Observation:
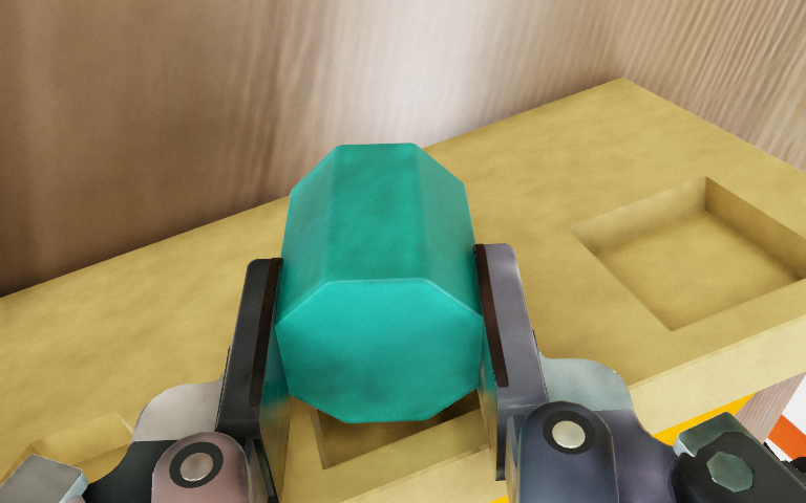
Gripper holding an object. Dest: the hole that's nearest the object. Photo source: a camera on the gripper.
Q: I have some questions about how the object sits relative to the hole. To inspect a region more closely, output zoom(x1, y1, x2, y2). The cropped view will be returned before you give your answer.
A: zoom(180, 83, 600, 503)
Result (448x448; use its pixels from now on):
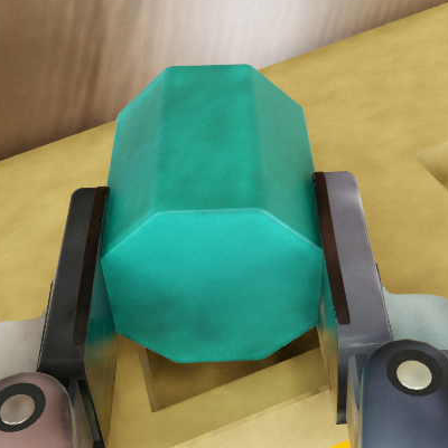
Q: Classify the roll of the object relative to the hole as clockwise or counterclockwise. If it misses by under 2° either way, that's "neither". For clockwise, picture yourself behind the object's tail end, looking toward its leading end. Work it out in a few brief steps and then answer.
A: Across its leading end, its midline runs from [171, 278] to [263, 275]
Matched to the hole, that would run from [172, 287] to [261, 266]
So it's rolled about 15° clockwise
=> Clockwise
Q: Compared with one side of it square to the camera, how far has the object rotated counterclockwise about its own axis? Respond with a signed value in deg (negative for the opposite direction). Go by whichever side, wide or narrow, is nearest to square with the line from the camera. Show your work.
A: Across its leading end, its midline runs from [171, 278] to [263, 275]
Square to the camera, that would run from [171, 279] to [263, 274]
So it's rolled about 1° clockwise
=> -1
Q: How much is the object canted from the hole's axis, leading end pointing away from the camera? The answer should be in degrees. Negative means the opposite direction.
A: +8
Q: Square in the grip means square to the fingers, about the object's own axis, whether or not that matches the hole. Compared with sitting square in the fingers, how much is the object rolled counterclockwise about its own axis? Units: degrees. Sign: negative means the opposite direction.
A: -1
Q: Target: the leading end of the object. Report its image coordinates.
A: [217, 277]
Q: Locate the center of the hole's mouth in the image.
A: [224, 294]
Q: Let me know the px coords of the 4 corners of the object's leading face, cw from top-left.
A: [174, 209], [257, 206], [270, 360], [167, 364]
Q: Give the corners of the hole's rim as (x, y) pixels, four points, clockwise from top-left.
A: [118, 264], [280, 204], [357, 331], [151, 413]
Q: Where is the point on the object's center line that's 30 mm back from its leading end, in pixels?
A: [212, 161]
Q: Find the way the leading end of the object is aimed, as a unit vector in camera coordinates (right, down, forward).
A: [0.01, 0.76, 0.65]
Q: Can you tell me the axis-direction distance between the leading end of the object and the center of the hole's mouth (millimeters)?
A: 4.9 mm
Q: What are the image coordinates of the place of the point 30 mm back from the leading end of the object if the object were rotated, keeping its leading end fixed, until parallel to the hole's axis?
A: [175, 156]
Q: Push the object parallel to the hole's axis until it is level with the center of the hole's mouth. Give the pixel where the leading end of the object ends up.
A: [223, 293]
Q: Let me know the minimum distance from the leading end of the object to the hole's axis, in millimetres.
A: 0.4 mm
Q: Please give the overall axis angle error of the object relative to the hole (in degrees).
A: 14°
